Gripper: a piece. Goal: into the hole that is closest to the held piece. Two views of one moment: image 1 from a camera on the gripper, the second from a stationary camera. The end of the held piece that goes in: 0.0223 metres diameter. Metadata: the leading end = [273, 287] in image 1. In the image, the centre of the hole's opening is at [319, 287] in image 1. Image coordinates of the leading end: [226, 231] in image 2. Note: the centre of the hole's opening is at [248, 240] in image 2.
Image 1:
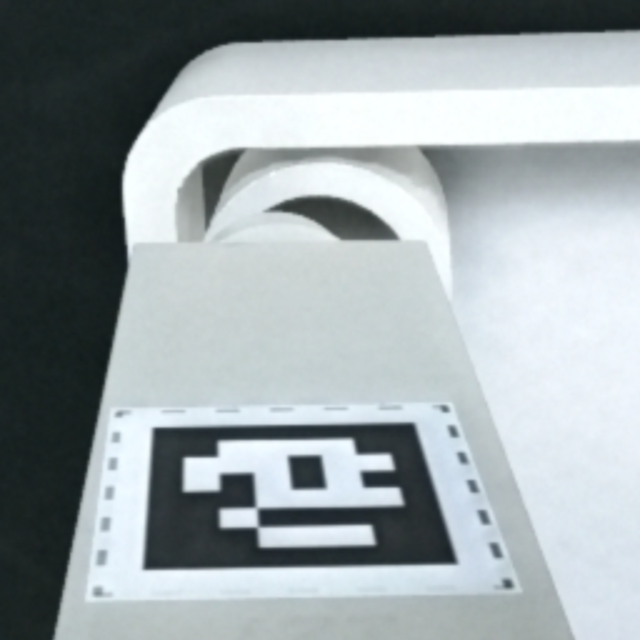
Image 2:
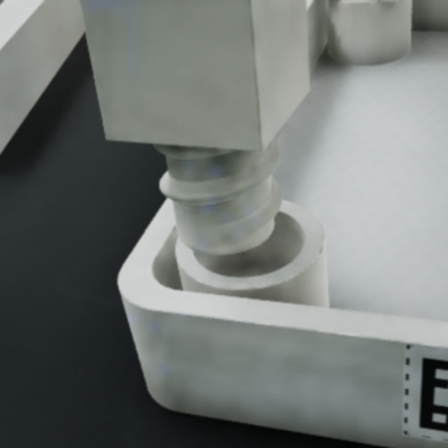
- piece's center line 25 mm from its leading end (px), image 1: [278, 371]
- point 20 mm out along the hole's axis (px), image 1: [308, 351]
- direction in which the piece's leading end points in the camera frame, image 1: [0.01, -0.46, 0.89]
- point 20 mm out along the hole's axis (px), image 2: [237, 161]
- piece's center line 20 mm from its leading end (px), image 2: [216, 142]
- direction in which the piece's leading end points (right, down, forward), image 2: [0.08, 0.86, 0.51]
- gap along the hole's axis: 6.1 mm
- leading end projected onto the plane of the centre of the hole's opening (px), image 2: [230, 254]
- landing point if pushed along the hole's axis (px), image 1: [277, 269]
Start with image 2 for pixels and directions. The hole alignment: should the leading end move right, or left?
right
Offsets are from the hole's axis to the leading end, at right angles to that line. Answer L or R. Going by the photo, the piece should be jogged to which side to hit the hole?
R
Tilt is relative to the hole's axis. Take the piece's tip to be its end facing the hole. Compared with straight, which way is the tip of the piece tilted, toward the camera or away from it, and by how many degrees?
Toward the camera, 6°
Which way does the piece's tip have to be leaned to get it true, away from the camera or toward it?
Away
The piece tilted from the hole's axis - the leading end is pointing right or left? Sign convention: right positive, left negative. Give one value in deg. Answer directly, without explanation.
-2
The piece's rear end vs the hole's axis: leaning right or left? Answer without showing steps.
right
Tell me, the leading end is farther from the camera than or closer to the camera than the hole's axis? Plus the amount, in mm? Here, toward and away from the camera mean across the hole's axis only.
3.9 mm closer
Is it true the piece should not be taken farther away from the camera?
No
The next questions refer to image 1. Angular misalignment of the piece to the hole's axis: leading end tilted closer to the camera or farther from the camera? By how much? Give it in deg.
2° farther
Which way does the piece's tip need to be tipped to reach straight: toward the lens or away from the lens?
Toward the lens, by 2°.
